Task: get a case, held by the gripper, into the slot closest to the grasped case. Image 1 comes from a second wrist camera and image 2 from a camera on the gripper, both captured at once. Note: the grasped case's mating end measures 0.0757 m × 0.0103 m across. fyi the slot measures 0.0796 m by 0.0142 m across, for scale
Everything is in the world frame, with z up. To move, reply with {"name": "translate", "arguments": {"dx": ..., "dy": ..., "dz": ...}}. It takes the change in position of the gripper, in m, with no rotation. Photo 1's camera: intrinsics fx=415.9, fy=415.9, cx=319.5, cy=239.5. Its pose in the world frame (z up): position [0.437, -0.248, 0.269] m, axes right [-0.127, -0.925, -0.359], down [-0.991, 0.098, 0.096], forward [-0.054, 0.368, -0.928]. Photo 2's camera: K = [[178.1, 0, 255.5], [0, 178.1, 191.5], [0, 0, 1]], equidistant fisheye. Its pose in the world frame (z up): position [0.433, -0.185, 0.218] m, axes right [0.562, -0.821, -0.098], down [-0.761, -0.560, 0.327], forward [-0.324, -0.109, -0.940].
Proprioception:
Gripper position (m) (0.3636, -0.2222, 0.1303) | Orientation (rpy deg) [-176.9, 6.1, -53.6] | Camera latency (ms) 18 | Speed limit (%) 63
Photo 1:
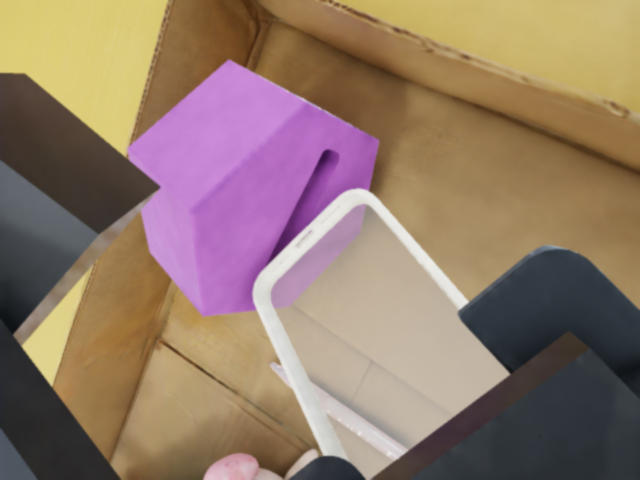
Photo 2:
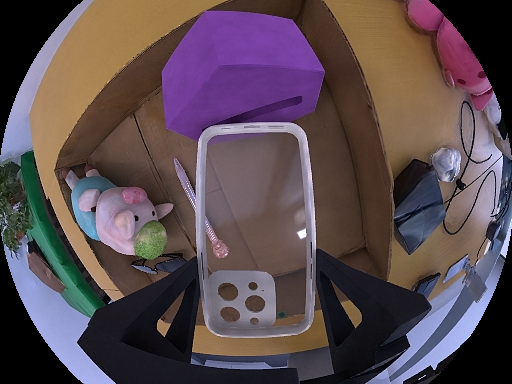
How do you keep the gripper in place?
{"name": "translate", "arguments": {"dx": 0.0000, "dy": 0.0000, "dz": 0.0000}}
